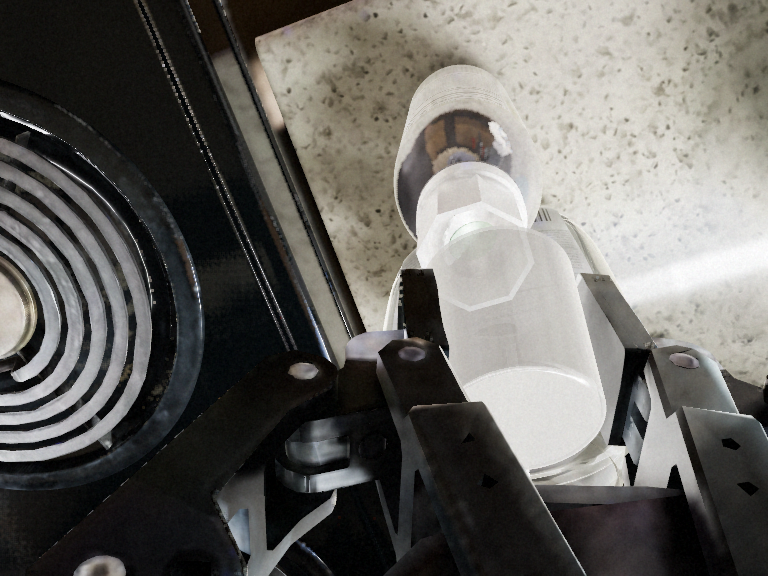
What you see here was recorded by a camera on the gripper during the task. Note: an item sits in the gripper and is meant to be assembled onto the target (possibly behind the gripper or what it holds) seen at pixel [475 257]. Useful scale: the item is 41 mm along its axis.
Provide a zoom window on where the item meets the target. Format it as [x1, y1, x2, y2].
[320, 110, 690, 480]
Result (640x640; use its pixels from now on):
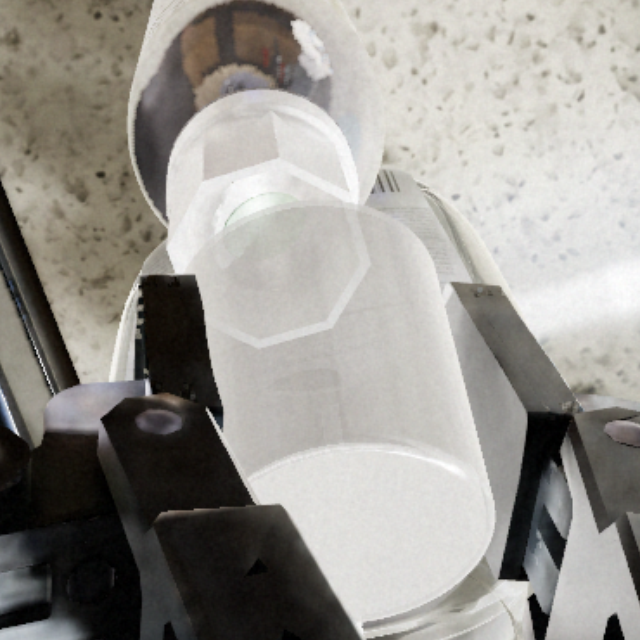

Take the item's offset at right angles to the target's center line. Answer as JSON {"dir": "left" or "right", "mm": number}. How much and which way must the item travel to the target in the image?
{"dir": "left", "mm": 4}

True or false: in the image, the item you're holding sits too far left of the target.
False

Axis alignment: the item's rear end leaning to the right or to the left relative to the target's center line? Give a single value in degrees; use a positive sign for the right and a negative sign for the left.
1

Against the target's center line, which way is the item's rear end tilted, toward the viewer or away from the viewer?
Away

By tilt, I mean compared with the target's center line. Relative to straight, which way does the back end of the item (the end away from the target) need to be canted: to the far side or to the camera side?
Camera side

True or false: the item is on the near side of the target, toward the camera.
False

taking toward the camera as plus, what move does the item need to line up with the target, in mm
+2 mm
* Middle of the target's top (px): [268, 255]
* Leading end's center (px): [305, 304]
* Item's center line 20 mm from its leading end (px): [324, 409]
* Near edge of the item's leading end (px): [292, 201]
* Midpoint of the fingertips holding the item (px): [308, 346]
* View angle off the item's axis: 42°
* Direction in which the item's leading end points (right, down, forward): [-0.01, -0.66, 0.75]
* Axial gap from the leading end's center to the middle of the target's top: 16 mm
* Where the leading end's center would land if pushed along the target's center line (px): [298, 264]
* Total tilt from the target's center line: 19°
